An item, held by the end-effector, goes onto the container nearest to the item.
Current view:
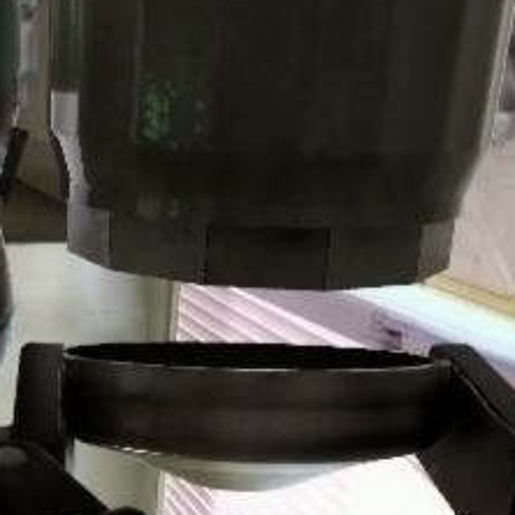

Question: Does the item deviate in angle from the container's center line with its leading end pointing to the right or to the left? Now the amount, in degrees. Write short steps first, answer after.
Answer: Leading end at (244,353)
20 mm back along its center line: (240,466)
If it were straight, that would be at (234,459)
The difference has a component of 6.4 px to the right
At about 5.66 px/mm, that's 6.4 / 5.66 = 1.1 mm
Its tail end leans asin(1.1 / 20) = 3° that way, so its leading end points to the left
Answer: left, 3°
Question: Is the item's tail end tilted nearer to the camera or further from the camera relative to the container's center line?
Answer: nearer
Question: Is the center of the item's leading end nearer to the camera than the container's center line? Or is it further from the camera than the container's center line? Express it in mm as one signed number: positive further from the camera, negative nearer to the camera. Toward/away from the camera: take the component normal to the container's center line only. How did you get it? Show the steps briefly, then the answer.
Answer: Leading end at (244,353), container at (251,253)
Gap along the axis ≈ 18.0 mm
Pushed straight on, it lands at (254,250)
Its miss has a component of 2.7 px further from the camera
Scale that way ≈ 1.07 px/mm
Offset = 2.7 / 1.07 = 2.5 mm
Answer: +2.5
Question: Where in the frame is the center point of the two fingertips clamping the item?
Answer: (236,378)
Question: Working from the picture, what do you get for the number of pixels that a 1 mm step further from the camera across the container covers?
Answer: 1.1
